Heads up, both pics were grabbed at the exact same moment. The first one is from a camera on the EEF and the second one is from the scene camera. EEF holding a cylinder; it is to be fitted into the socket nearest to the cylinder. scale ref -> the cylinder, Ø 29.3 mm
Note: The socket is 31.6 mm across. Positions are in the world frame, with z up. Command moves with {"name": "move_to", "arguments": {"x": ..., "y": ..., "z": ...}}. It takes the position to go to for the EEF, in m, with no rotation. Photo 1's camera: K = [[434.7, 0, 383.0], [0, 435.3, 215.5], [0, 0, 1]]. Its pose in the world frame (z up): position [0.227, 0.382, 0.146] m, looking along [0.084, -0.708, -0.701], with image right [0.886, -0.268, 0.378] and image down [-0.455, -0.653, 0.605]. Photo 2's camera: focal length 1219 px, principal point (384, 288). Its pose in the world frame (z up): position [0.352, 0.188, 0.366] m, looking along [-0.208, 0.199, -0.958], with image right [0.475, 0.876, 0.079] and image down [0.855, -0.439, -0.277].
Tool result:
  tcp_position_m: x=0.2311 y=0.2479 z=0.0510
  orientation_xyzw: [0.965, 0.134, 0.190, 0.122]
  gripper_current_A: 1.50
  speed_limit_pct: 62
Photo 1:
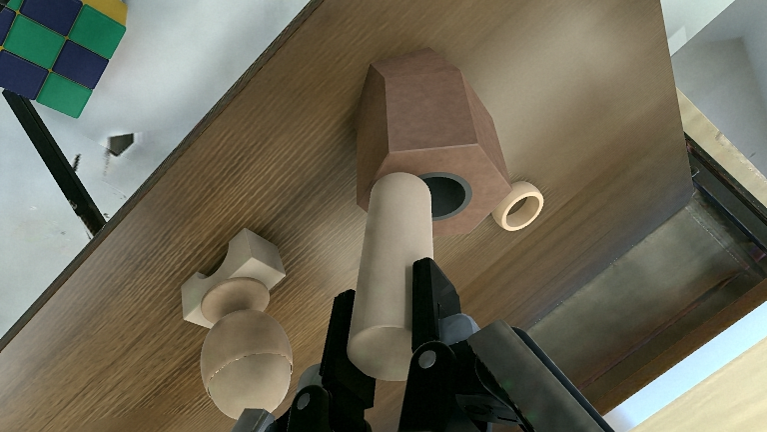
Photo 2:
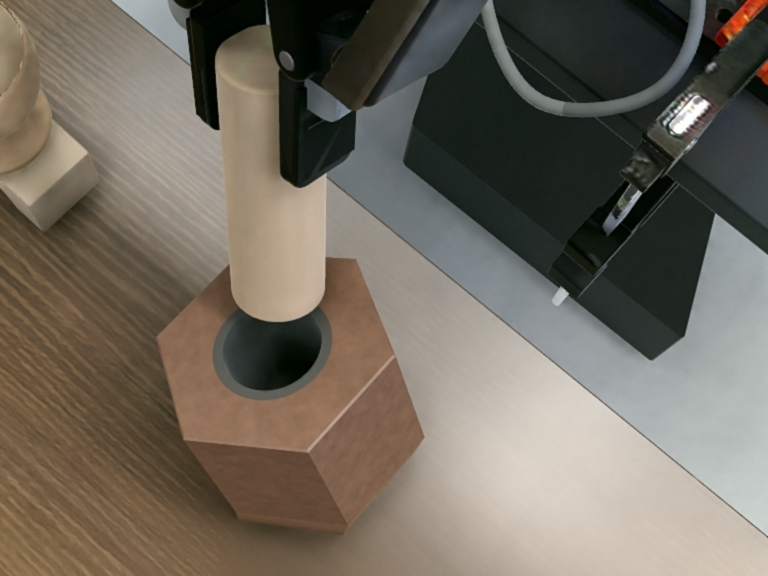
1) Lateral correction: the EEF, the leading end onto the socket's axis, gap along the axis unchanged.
{"name": "move_to", "arguments": {"x": 0.2454, "y": 0.2372, "z": 0.0559}}
